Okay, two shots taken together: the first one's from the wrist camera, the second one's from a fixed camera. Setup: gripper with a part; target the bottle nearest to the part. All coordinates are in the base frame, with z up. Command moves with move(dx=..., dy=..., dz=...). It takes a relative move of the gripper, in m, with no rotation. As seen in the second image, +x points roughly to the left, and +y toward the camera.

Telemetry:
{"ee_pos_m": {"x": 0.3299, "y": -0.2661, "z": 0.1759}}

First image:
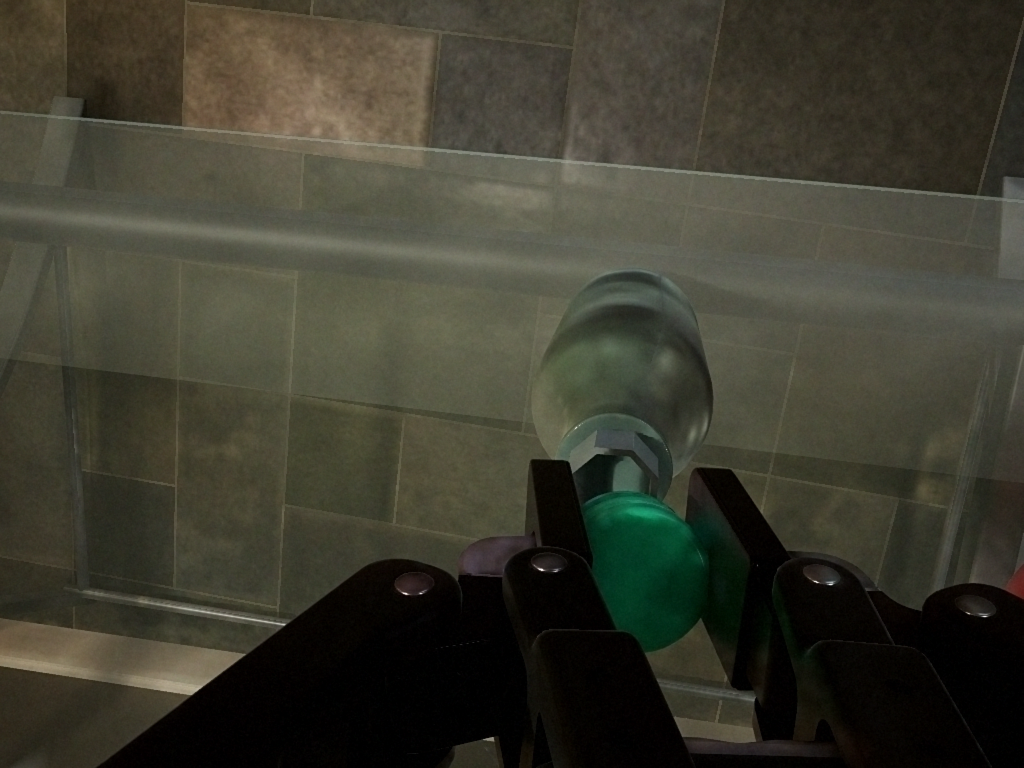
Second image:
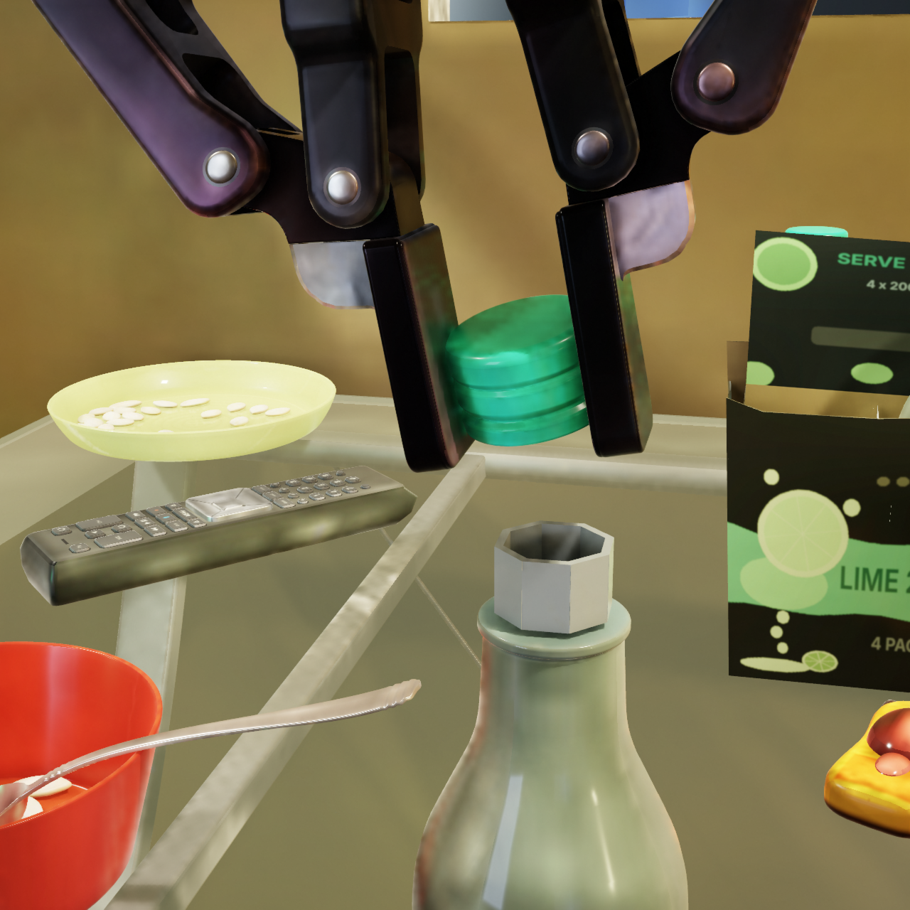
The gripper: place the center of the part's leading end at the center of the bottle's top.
move(dx=-0.0031, dy=0.0044, dz=-0.0212)

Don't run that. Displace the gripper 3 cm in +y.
move(dx=0.0000, dy=0.0300, dz=0.0000)
